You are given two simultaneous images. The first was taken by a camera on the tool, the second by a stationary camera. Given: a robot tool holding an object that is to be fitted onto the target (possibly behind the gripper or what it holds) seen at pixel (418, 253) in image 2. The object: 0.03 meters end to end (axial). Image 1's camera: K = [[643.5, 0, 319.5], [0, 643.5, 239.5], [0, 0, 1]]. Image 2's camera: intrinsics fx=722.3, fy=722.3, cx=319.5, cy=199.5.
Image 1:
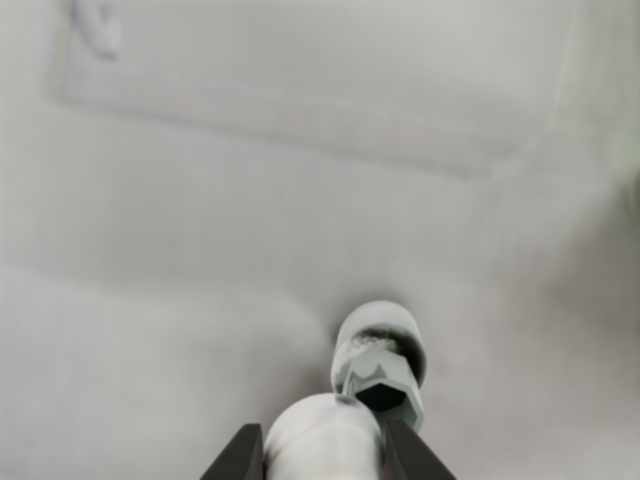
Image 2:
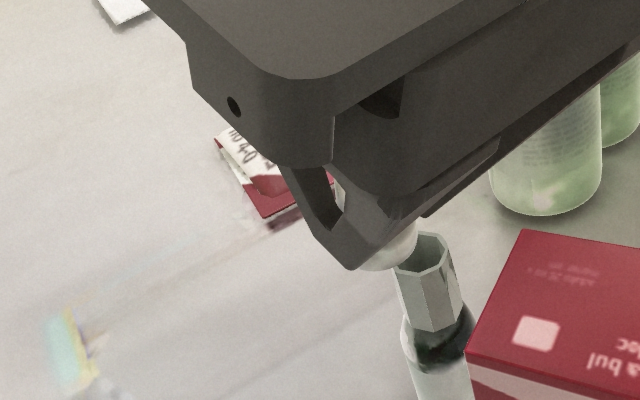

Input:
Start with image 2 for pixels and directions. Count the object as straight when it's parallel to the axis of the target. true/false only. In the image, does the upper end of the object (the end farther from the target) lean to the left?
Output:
false
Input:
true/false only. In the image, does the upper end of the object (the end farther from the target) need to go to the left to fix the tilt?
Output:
true
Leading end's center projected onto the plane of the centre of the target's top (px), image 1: (327, 418)
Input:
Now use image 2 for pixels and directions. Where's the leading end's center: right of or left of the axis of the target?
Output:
Left
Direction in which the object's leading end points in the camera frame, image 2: [0.14, 0.76, 0.64]
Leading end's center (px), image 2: (378, 240)
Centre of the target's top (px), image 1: (381, 417)
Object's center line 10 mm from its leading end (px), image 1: (324, 473)
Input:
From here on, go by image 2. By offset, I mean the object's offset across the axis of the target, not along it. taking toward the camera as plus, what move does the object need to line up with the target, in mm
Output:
-6.2 mm
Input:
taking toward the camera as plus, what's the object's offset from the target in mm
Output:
+6.2 mm
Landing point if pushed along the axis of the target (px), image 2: (389, 278)
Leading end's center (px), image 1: (322, 445)
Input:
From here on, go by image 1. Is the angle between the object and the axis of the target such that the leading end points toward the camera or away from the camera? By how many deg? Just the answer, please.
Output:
Toward, 4°
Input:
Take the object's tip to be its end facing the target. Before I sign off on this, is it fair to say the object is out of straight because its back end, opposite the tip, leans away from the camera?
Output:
Yes
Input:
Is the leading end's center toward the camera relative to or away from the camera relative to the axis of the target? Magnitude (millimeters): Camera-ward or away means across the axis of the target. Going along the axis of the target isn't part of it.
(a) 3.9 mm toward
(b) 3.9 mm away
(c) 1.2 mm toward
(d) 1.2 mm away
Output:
d
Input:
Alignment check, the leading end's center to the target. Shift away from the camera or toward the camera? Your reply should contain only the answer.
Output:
Toward
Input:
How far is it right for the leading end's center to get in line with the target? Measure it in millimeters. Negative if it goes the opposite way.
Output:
11.0
